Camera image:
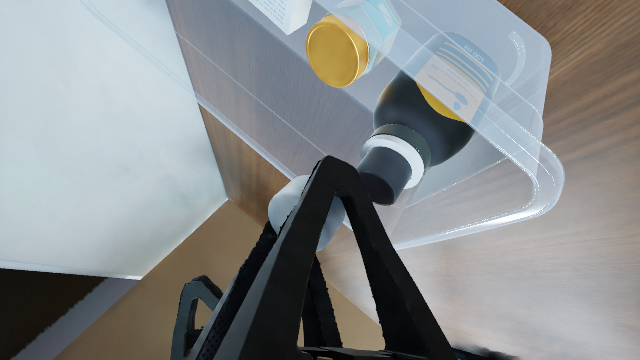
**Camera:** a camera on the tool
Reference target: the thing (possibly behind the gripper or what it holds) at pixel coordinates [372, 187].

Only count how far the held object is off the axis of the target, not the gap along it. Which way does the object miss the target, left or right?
left
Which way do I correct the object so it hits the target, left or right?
right
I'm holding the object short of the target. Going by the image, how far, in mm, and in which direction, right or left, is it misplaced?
16 mm, left
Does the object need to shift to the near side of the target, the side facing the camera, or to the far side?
near
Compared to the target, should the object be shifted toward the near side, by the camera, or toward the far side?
Toward the near side, 13 mm.
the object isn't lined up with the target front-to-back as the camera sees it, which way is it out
back, away from the camera
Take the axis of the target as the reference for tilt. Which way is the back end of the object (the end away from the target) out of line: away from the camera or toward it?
Toward it
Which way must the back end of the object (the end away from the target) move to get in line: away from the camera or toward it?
Away from the camera
